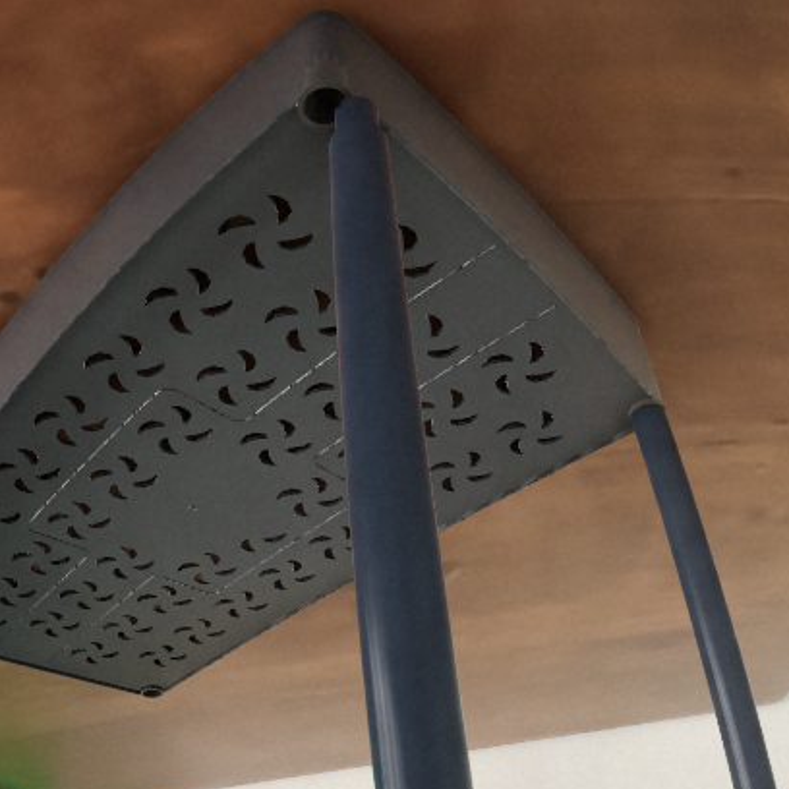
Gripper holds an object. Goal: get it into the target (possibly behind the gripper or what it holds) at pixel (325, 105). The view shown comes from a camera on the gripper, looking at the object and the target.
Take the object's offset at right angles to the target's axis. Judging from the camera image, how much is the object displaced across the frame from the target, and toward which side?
9 mm toward the right
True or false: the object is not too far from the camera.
False
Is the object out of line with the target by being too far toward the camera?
No
